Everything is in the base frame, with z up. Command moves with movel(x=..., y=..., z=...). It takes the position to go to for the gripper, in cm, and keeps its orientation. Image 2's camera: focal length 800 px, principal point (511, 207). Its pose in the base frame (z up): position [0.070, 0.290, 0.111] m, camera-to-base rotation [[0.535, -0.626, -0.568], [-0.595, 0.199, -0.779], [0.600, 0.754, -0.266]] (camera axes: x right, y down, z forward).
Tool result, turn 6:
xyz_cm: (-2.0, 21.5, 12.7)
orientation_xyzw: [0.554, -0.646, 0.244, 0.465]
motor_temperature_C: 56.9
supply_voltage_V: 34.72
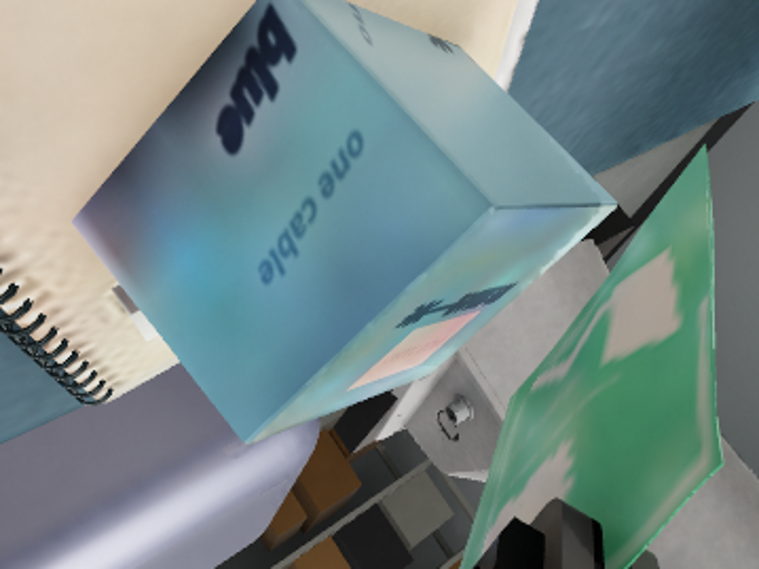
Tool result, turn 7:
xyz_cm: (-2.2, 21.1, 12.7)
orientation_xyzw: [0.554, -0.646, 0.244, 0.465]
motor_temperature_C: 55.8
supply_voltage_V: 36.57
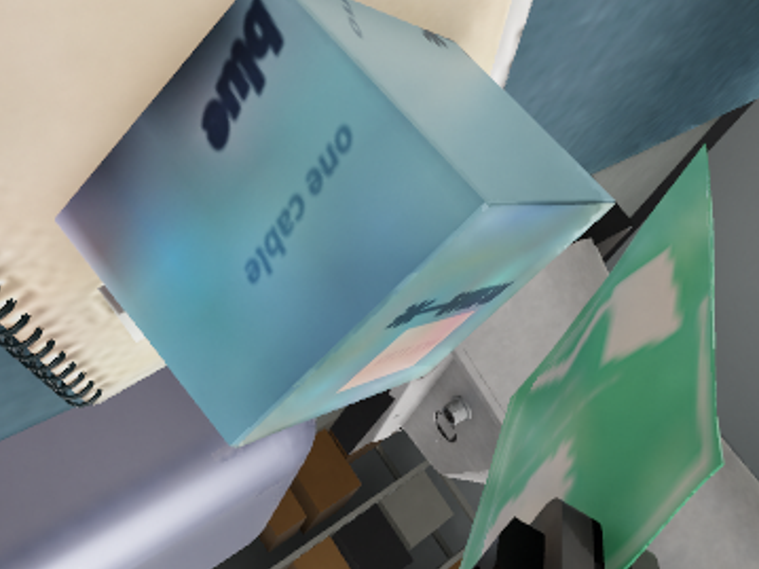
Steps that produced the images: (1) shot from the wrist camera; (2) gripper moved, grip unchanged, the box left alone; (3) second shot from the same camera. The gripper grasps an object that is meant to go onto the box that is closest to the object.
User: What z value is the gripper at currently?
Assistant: 12.7
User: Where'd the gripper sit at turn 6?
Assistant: (-2.0, 21.5, 12.7)
